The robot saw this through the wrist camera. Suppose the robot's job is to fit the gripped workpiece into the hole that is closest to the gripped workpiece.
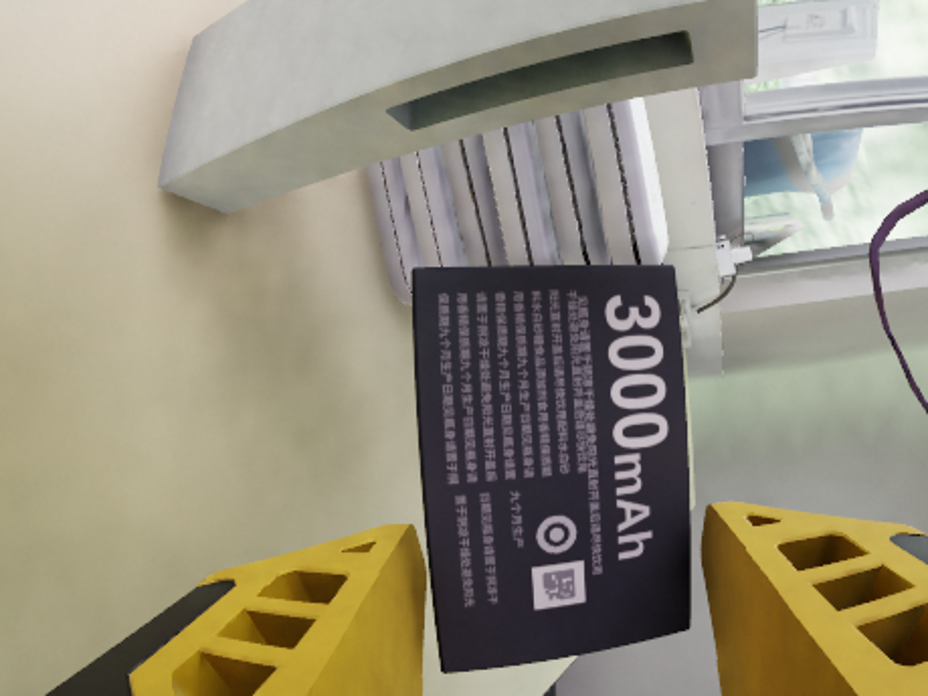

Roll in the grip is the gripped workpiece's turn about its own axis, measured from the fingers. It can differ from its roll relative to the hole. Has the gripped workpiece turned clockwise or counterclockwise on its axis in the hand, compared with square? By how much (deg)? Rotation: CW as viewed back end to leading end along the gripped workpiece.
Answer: clockwise, 14.7 deg
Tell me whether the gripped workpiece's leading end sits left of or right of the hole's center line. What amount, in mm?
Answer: right, 0.3 mm
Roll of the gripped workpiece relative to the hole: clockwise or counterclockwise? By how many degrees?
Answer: clockwise, 33.1 deg
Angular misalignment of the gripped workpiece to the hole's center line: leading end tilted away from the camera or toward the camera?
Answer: toward
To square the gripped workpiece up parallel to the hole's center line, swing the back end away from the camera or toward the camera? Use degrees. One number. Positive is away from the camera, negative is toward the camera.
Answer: -3.8
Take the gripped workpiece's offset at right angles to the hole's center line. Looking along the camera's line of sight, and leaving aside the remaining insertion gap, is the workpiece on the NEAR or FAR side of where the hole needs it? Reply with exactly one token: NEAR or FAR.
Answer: FAR
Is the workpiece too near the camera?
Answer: No
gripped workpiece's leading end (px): [547, 267]
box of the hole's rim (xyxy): [383, 29, 694, 131]
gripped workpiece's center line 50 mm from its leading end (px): [564, 549]
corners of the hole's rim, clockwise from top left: [383, 110], [688, 29], [694, 63], [410, 131]
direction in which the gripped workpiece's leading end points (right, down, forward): [-0.06, -0.99, 0.14]
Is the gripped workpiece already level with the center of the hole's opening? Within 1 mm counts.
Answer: no
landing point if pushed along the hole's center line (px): [539, 143]
